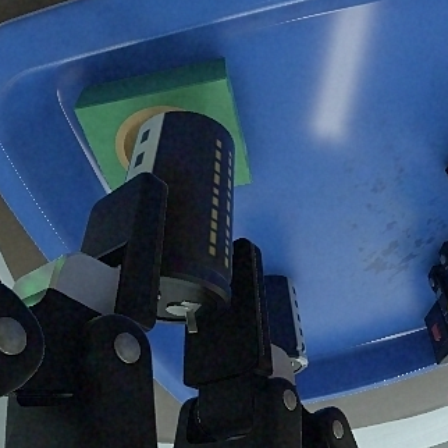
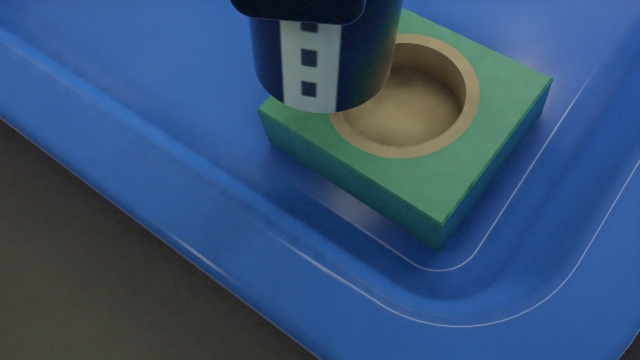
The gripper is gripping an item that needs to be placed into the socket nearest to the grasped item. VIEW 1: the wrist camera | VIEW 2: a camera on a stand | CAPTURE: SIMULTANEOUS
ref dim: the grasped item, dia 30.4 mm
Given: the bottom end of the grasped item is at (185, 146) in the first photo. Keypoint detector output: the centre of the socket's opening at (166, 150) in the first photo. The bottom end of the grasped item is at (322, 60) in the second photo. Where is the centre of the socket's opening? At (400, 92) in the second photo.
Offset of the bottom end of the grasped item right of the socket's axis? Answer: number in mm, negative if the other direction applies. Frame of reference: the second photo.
-17.3
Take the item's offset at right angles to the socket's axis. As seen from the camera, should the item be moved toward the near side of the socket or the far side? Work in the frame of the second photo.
far
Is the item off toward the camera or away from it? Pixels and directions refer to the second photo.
toward
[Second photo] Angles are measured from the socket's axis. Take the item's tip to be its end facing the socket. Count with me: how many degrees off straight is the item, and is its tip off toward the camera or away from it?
2 degrees, toward the camera.
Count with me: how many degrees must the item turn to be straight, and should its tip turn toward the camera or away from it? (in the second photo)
2 degrees, away from the camera.
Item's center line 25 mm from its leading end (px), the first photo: (176, 211)
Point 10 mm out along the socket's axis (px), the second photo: (400, 66)
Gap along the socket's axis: 18.0 mm
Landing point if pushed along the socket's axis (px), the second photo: (332, 107)
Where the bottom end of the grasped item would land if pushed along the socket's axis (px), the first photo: (187, 114)
